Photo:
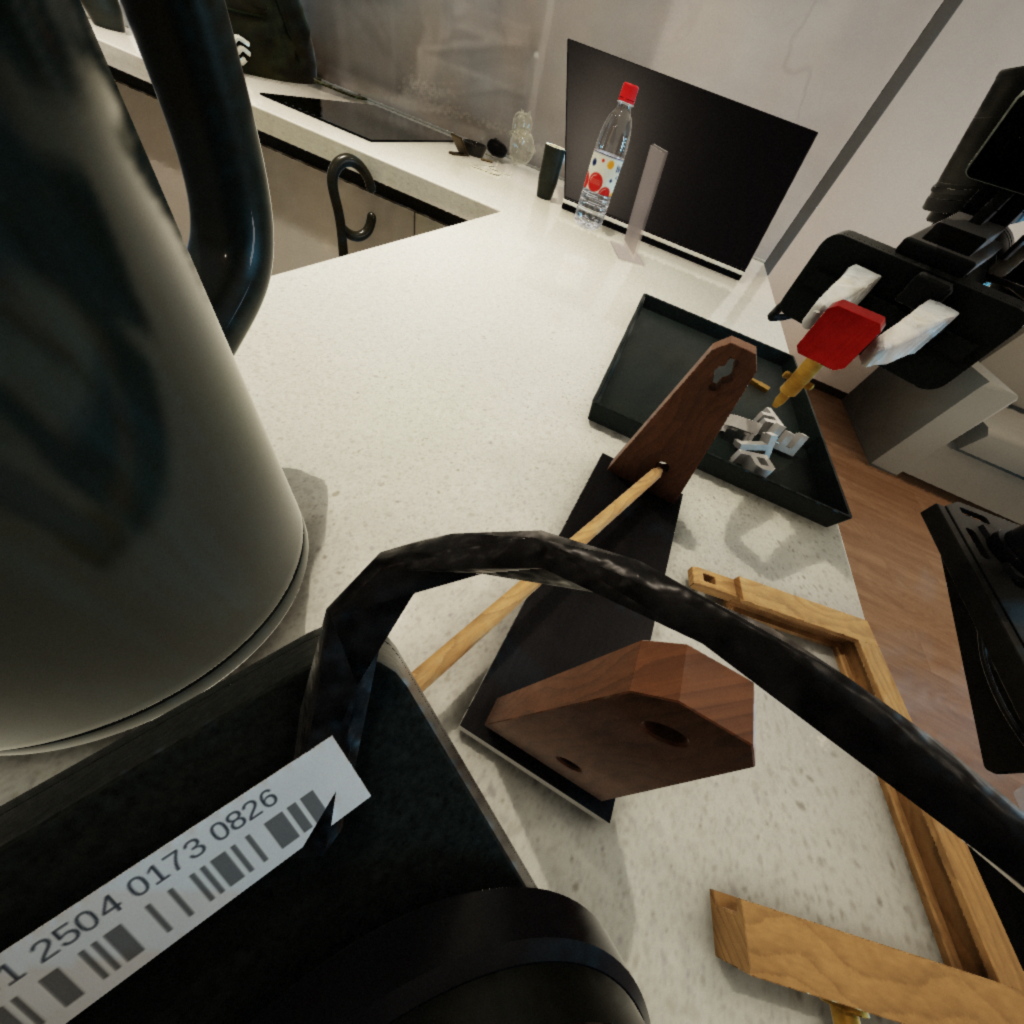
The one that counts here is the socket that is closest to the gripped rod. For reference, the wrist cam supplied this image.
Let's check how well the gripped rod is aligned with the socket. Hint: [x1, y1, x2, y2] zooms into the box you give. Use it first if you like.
[610, 430, 710, 530]
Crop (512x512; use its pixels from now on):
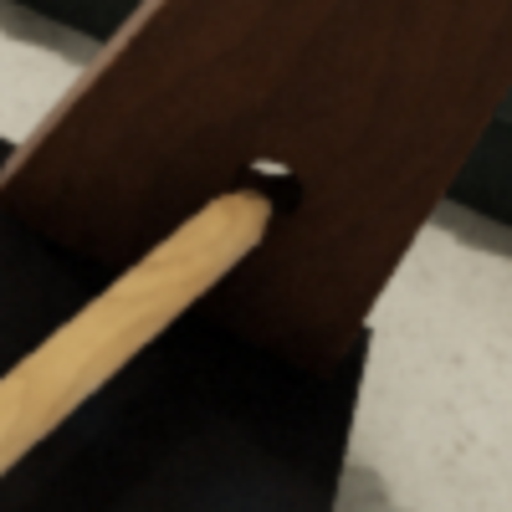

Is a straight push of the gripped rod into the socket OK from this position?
Not yet. Swing the gripped rod's back end 16 deg right and 7 deg away from the camera, pivoting on its leading end. Move the gripped rod 0.8 mm right. Then guide it straight in.
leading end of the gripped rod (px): [251, 207]
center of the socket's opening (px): [263, 191]
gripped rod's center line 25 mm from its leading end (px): [167, 280]
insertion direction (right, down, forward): [0.44, -0.64, 0.63]
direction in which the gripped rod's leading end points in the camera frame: [0.68, -0.45, 0.58]
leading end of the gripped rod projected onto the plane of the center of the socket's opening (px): [257, 189]
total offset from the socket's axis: 0.8 mm
